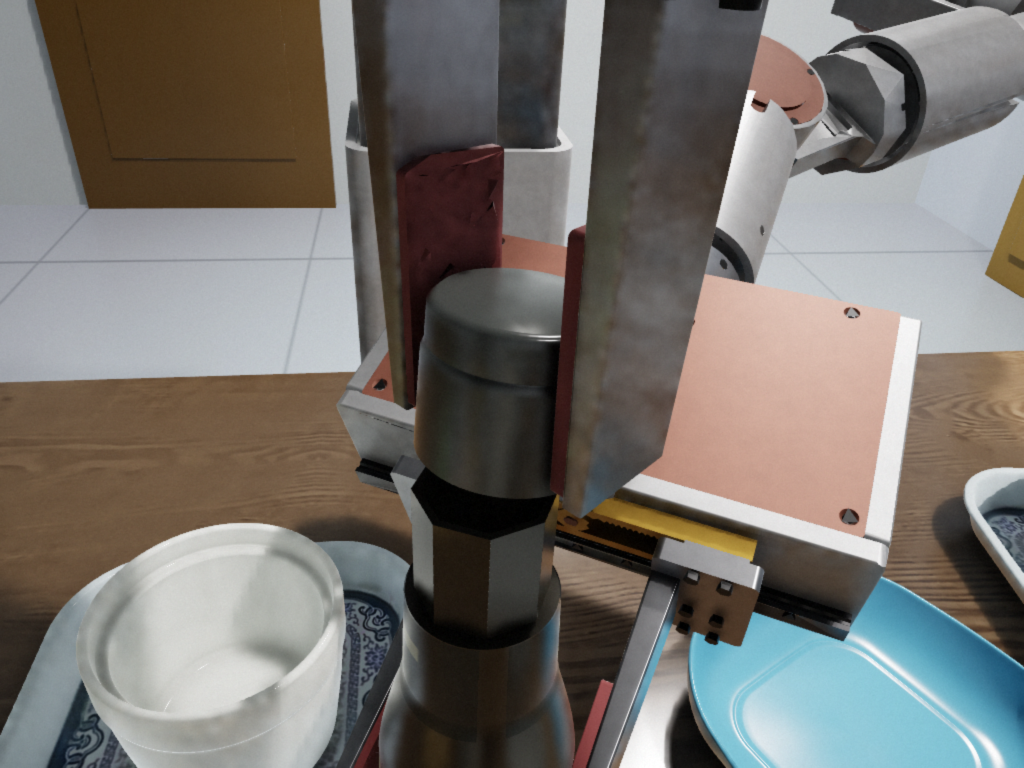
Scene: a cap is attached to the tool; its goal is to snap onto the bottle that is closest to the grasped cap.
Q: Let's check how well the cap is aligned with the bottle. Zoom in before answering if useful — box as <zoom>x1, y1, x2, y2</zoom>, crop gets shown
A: <zoom>320, 200, 660, 540</zoom>
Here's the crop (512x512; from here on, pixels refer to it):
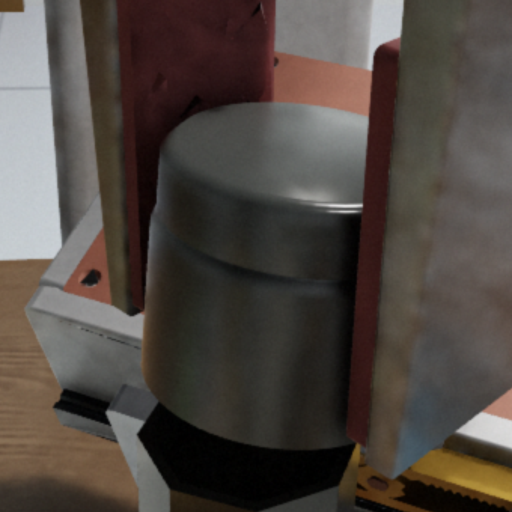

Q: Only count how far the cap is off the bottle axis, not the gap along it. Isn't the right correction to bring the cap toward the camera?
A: Yes

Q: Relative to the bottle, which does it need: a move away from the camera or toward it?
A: toward

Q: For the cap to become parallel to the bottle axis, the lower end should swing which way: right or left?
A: Right

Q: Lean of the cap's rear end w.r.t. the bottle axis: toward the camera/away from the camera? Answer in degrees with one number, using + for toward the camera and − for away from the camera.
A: -5

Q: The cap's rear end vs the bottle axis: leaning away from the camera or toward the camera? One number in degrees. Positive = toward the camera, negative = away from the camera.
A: -5
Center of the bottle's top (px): [249, 432]
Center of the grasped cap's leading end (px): [278, 368]
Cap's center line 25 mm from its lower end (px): [304, 165]
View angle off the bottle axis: 50°
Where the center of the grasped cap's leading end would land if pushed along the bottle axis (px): [276, 415]
